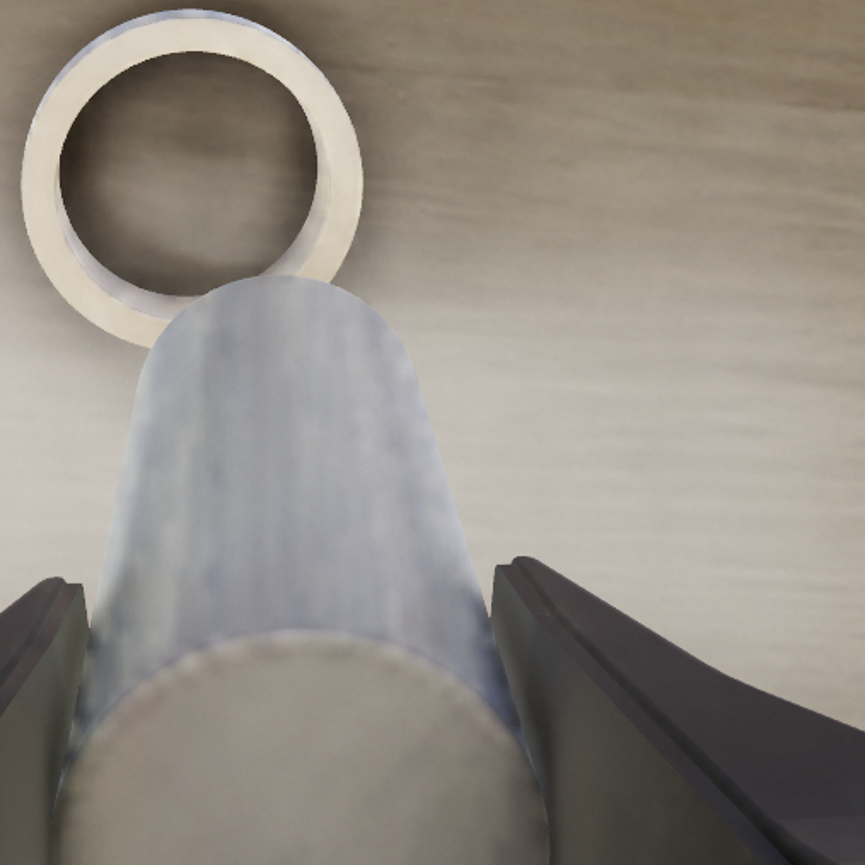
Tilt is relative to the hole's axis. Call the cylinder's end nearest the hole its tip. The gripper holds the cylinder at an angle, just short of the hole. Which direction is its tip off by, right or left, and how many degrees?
Right, 4 degrees

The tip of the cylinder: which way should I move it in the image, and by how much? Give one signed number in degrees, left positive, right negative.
4°

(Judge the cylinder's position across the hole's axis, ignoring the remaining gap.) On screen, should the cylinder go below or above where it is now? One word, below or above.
above

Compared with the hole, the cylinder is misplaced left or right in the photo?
Right

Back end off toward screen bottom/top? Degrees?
Toward screen bottom, 2°

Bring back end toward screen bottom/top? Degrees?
Toward screen top, 2°
